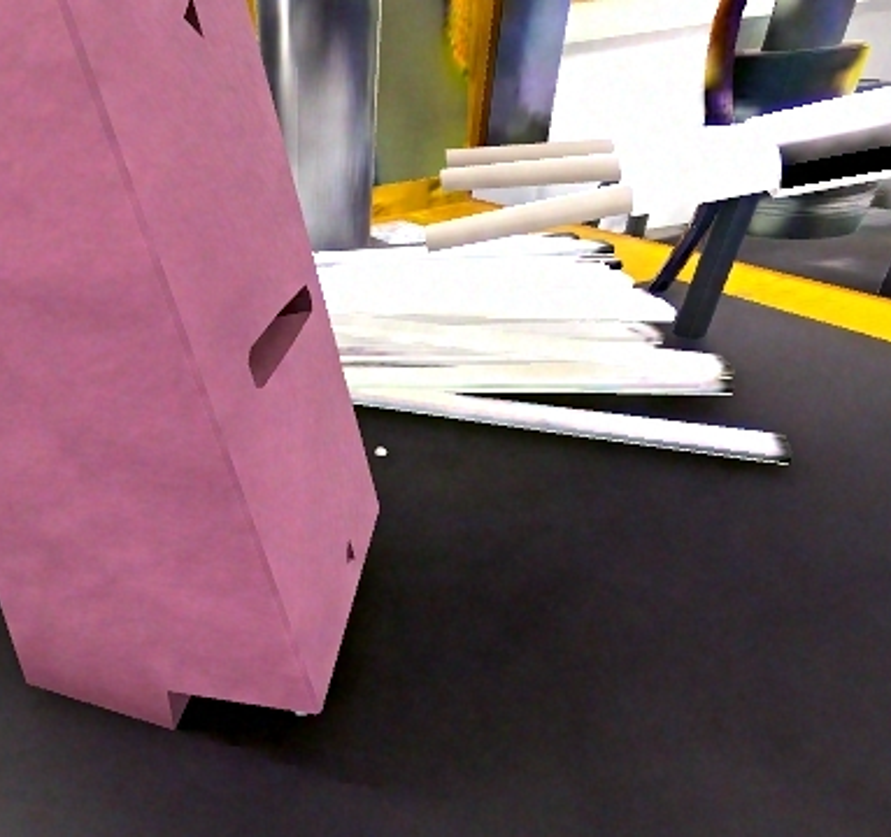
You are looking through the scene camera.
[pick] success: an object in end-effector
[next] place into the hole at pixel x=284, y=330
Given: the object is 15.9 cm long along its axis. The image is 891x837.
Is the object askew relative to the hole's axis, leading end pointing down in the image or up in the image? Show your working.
Leading end at (438, 195)
20 mm back along its center line: (735, 125)
If it were straight, that would be at (735, 115)
The difference has a component of 8.7 px down in the image
At about 14.46 px/mm, that's 8.7 / 14.46 = 0.6 mm
Its back end leans asin(0.6 / 20) = 2° that way, so its leading end points up in the image
=> Up

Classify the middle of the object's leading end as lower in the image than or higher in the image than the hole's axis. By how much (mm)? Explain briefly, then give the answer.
Leading end at (438, 195), hole at (284, 330)
Gap along the axis ≈ 21.3 mm
Pushed straight in, it lands at (225, 252)
Its miss has a component of 88.3 px up in the image
Scale that way ≈ 8.7 px/mm
Offset = 88.3 / 8.7 = 10.1 mm
=> 10.1 mm higher

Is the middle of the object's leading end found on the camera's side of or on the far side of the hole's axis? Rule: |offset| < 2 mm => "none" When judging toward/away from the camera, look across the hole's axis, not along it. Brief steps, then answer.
Leading end at (438, 195), hole at (284, 330)
Gap along the axis ≈ 21.3 mm
Pushed straight in, it lands at (225, 252)
Its miss has a component of 43.8 px towards the camera
Scale that way ≈ 3.37 px/mm
Offset = 43.8 / 3.37 = 13.0 mm
=> Camera's side
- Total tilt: 2 degrees
